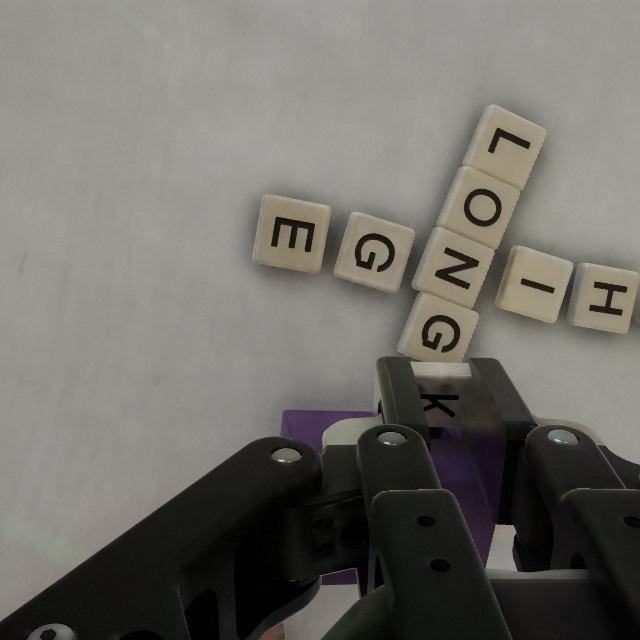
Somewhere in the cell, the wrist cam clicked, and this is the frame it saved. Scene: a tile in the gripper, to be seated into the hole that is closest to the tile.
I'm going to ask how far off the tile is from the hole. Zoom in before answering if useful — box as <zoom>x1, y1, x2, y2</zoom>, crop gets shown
<zoom>290, 280, 540, 530</zoom>
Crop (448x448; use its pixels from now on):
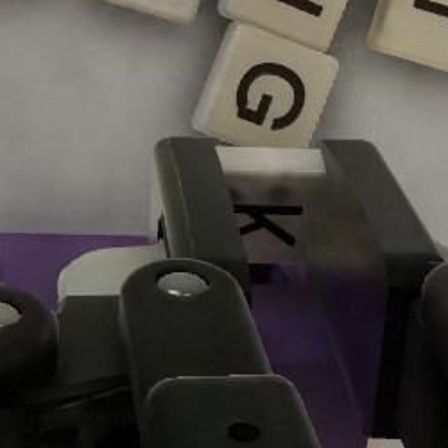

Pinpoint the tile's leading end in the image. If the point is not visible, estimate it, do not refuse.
(245, 252)

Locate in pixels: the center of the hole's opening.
(208, 270)

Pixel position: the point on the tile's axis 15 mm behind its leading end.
(259, 181)

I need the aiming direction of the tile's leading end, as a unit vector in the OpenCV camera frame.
[-0.01, 0.71, 0.70]

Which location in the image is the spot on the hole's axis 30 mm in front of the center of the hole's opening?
(243, 67)

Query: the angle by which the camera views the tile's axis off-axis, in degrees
38.4 degrees

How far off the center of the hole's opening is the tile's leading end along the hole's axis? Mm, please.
3.5 mm

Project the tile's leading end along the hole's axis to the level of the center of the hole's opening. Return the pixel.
(241, 274)

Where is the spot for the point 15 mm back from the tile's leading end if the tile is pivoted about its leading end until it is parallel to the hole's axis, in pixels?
(264, 153)

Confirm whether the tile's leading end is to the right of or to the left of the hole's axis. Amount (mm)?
right, 4.6 mm

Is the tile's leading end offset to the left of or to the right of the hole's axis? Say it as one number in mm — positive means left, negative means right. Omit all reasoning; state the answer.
-4.6

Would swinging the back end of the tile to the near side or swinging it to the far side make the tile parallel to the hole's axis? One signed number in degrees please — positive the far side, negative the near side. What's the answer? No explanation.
25.8

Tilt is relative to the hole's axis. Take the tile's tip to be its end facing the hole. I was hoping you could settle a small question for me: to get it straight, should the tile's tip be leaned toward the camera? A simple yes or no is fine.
Yes

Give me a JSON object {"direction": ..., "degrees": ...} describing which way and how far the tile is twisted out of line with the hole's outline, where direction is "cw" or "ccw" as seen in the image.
{"direction": "cw", "degrees": 10.2}

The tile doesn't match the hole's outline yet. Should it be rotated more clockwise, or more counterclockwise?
It should be rotated more counterclockwise.

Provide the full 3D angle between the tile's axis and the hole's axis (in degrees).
25.8 degrees
